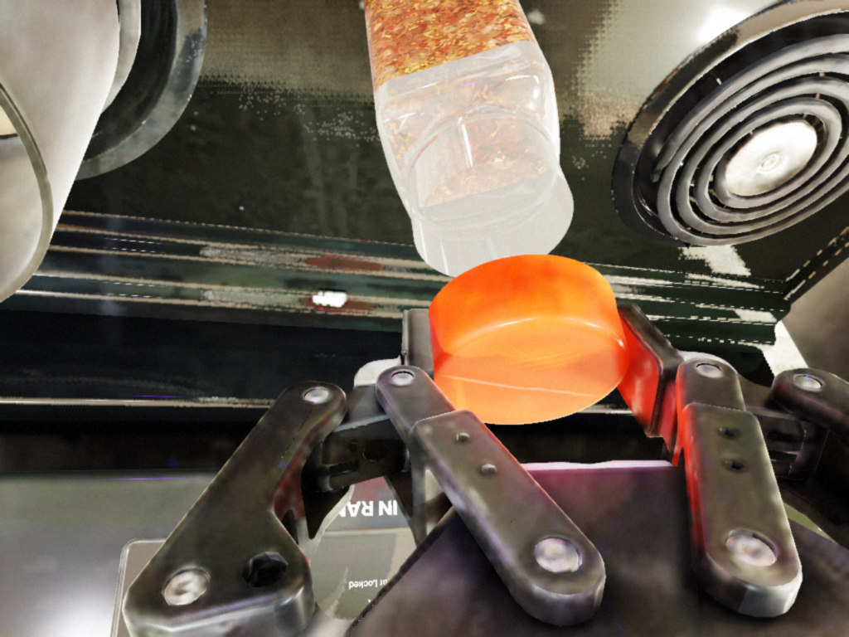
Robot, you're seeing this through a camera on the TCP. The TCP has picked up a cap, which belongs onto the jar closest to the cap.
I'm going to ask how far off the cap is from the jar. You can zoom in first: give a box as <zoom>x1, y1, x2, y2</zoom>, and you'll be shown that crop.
<zoom>330, 80, 700, 450</zoom>
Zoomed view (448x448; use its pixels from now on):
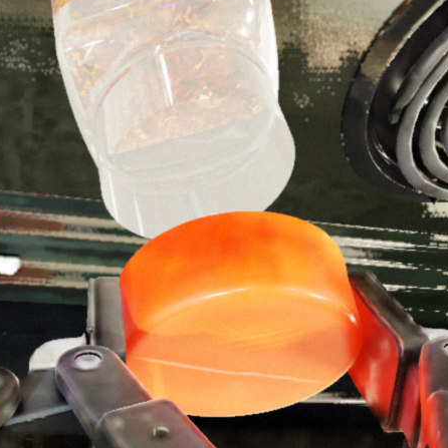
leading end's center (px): (227, 287)
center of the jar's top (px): (198, 178)
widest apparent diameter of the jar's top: 199 px
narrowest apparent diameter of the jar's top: 138 px
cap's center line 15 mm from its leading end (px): (236, 338)
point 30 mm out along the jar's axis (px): (222, 268)
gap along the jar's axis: 27 mm
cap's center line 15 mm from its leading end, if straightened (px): (241, 338)
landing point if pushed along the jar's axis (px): (206, 207)
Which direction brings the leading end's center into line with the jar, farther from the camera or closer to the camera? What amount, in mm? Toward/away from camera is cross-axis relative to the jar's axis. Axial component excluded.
12 mm closer
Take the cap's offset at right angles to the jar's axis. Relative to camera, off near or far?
Far
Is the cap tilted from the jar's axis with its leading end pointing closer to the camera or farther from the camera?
farther
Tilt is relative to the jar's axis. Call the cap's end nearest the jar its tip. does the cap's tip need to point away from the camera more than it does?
no
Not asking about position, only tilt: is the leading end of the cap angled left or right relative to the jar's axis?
right
